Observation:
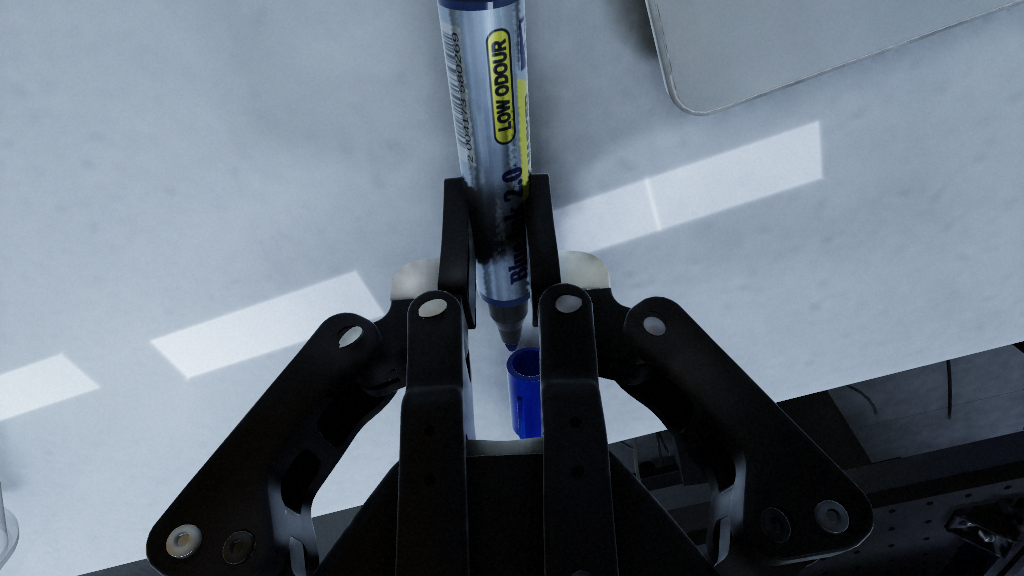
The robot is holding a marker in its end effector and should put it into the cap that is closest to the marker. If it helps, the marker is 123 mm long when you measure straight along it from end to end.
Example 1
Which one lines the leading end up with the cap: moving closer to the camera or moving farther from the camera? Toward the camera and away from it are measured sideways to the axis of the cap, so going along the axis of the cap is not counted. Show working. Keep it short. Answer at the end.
Leading end at [512, 350], cap at [530, 363]
Gap along the axis ≈ 9.3 mm
Pushed straight in, it lands at [513, 369]
Its miss has a component of 5.9 px closer to the camera
Scale that way ≈ 1.94 px/mm
Offset = 5.9 / 1.94 = 3.0 mm
=> Farther

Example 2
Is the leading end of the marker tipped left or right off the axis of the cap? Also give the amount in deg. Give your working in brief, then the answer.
Leading end at [512, 350]
50 mm back along its center line: [502, 239]
If it were straight, that would be at [505, 226]
The difference has a component of 2.9 px left
At about 3.4 px/mm, that's 2.9 / 3.4 = 0.9 mm
Its tail end leans asin(0.9 / 50) = 1° that way, so its leading end points right
=> Right, 1°

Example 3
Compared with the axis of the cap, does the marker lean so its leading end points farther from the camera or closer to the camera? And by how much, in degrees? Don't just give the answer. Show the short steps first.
If it were straight, the marker would be seen about 47° from end-on
It's seen about 40° from end-on
Its tail end leans 47 - 40 = 7° closer to the camera, so its leading end points farther from the camera
=> Farther, 7°

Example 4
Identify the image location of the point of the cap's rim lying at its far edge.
[529, 350]

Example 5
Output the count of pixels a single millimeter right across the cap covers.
2.7

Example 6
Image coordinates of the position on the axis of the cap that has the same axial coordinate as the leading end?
[530, 344]
